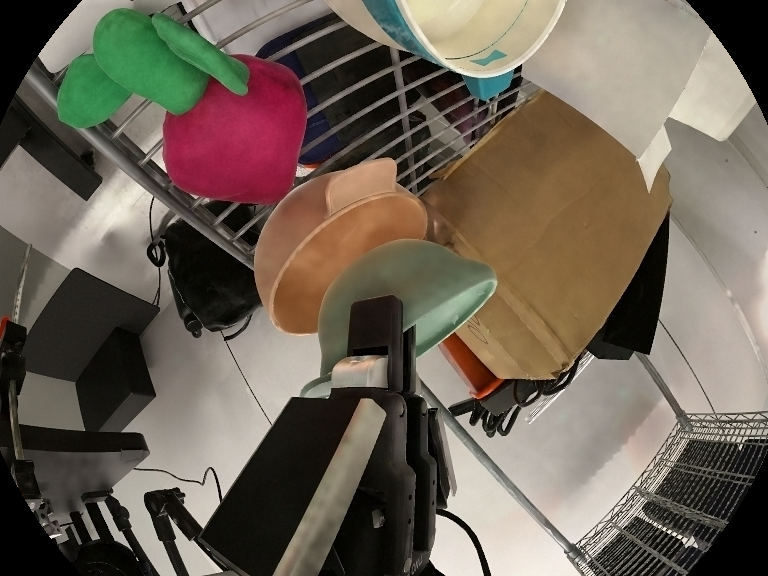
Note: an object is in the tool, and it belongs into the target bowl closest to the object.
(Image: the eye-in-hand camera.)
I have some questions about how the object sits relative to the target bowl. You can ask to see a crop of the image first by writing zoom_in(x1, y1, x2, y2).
zoom_in(140, 80, 450, 390)
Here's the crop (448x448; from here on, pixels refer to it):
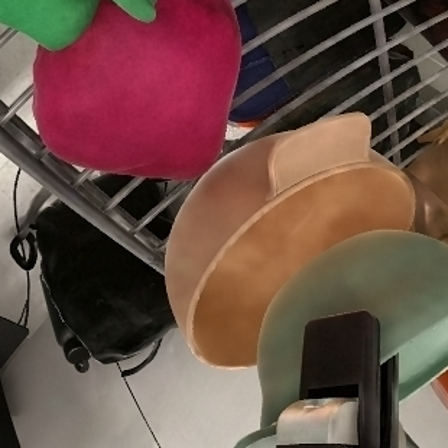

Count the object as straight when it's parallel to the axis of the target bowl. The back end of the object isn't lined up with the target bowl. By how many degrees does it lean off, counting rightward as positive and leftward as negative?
-5.5°

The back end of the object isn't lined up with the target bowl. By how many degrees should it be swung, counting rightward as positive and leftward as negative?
+5.5°

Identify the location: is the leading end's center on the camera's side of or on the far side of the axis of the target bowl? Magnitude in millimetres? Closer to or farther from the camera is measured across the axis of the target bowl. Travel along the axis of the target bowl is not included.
11 mm to the far side
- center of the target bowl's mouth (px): (313, 279)
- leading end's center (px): (338, 290)
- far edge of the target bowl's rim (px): (344, 313)
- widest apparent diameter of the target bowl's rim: 265 px
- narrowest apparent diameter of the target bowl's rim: 125 px
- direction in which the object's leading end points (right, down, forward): [-0.54, -0.76, 0.36]
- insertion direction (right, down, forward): [-0.62, -0.71, 0.35]
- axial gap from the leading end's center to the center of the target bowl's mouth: 7 mm
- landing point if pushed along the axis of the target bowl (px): (329, 280)
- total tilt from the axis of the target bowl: 5.6°
